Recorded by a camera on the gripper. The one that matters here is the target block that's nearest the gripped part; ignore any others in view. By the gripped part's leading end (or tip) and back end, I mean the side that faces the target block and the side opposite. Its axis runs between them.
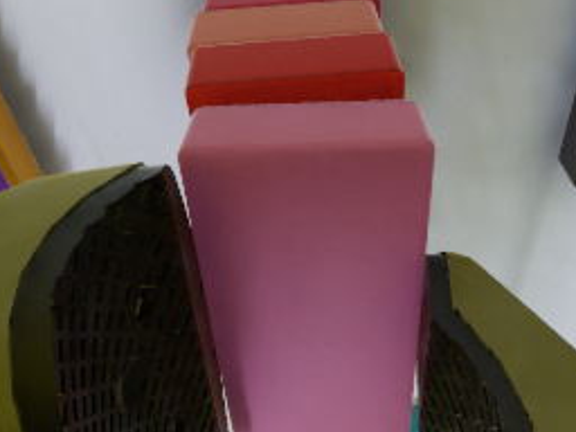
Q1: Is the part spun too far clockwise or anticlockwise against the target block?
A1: clockwise
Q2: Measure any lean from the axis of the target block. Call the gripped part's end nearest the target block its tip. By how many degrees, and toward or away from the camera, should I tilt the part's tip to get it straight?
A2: 8 degrees, toward the camera.
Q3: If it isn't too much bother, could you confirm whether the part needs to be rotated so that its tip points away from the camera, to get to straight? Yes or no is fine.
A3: No
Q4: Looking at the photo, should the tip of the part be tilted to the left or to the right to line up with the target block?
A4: To the left.
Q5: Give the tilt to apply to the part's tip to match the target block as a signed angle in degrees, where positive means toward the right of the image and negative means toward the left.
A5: -3°
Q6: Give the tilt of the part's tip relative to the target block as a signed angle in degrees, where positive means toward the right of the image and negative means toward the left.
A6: +3°
